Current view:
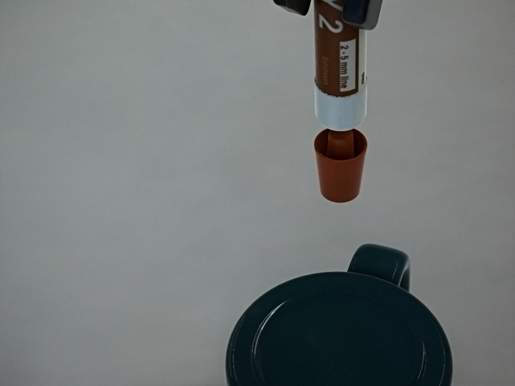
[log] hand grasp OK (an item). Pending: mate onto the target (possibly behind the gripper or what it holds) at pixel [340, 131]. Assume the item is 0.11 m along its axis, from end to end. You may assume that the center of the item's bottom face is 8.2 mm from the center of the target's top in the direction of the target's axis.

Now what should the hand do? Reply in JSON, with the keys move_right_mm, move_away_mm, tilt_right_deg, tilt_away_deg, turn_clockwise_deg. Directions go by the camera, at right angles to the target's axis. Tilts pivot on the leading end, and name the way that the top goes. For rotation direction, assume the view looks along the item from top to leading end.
{"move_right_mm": 0.1, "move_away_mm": -0.1, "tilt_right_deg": 1, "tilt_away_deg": 4, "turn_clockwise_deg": 0}
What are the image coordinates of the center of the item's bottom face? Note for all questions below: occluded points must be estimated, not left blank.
(340, 113)
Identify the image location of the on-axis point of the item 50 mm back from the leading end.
(341, 2)
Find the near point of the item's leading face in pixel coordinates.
(340, 132)
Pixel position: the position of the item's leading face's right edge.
(366, 114)
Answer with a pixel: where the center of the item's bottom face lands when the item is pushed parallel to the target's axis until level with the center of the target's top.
(340, 131)
